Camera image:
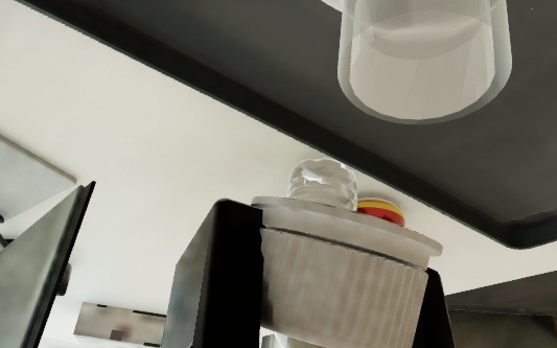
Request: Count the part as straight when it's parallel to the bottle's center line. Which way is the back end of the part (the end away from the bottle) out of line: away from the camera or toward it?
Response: Away from the camera
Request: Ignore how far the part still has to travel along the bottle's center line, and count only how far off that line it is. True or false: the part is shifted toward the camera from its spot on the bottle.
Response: False
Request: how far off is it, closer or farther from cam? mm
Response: farther, 1 mm
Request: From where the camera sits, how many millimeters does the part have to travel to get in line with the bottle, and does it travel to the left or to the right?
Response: 10 mm, to the right
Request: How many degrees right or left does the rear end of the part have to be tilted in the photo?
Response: 11° right.
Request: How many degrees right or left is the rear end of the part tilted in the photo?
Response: 11° left.
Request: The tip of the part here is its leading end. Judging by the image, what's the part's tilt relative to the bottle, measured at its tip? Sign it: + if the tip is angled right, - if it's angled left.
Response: 11°
